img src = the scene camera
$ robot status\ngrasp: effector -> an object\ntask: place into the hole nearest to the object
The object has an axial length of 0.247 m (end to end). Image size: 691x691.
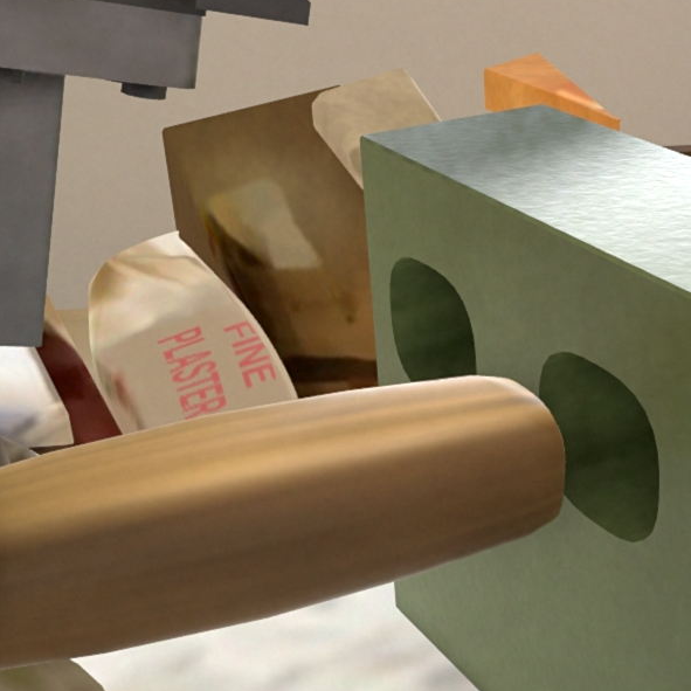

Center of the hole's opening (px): [595, 446]
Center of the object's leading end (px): [532, 447]
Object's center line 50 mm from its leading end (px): [194, 524]
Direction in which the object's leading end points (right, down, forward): [0.86, -0.20, 0.47]
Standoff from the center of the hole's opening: 11 mm
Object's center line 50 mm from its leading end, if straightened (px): [201, 550]
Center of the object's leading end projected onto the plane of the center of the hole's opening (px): [596, 427]

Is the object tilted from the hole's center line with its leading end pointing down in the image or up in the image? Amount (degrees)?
Down, 4 degrees

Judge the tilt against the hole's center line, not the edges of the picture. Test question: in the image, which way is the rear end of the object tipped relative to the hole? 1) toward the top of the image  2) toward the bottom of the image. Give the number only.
1

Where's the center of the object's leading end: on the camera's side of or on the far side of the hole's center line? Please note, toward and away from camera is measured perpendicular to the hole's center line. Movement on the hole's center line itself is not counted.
Camera's side

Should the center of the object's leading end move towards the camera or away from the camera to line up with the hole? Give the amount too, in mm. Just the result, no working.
Away, 2 mm
